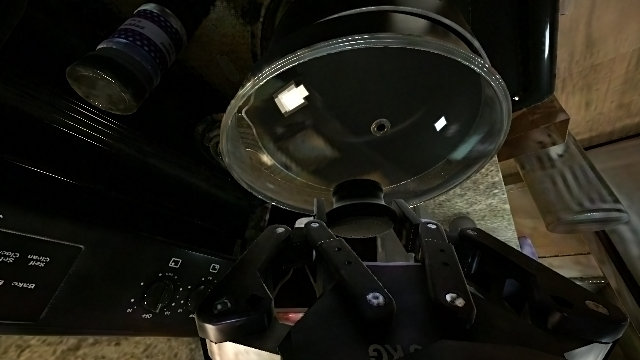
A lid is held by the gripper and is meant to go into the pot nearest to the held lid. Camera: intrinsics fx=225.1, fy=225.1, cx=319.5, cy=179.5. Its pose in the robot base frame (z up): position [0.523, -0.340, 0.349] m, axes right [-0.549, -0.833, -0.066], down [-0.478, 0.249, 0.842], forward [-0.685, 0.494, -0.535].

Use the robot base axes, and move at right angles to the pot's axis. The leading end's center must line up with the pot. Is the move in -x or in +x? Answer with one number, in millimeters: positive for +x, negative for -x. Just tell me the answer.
-10.6
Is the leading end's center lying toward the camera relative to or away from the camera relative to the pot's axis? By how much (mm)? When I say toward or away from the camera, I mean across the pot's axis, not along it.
7.8 mm toward
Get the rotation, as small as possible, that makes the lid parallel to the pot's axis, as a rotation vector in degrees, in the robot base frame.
[-2, 3, 0]
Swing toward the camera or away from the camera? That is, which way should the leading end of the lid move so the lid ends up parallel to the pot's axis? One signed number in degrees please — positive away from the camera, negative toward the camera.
2
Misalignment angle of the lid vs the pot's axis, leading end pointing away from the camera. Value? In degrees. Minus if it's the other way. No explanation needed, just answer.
-2
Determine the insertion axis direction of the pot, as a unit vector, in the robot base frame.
[0.00, 0.00, -1.00]
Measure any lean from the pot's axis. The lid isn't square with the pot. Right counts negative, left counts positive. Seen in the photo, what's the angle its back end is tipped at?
-3°
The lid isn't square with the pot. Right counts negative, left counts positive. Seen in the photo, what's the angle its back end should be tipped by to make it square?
3°
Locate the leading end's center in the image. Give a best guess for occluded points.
(352, 140)
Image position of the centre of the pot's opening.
(361, 136)
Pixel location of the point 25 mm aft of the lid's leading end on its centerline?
(354, 164)
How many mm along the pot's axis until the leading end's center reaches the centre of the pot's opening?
12.0 mm
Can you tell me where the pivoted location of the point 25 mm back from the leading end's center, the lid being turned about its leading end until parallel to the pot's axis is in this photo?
(352, 163)
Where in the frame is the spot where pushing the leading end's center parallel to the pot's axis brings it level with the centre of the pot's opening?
(352, 130)
